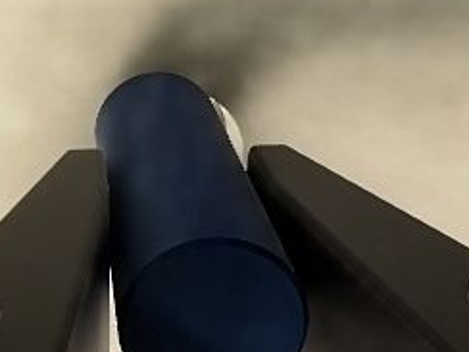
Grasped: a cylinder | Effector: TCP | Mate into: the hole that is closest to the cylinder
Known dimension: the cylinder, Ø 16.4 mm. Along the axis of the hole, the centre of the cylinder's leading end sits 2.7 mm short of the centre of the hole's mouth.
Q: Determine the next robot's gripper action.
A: Tilt the cylinder's tail end 10° up in the image, pivoting on its leading end. Move the cylinder 3.5 mm right and 3.6 mm down in the image. Then slide it straight in.
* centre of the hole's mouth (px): x=180, y=152
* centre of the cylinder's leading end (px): x=156, y=130
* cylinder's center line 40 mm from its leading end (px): x=199, y=276
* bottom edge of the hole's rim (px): x=179, y=213
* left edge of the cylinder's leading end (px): x=94, y=130
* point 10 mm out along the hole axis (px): x=188, y=168
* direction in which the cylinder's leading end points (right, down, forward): [-0.02, -0.29, 0.96]
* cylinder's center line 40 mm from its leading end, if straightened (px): x=191, y=207
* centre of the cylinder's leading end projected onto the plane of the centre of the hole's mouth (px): x=154, y=126
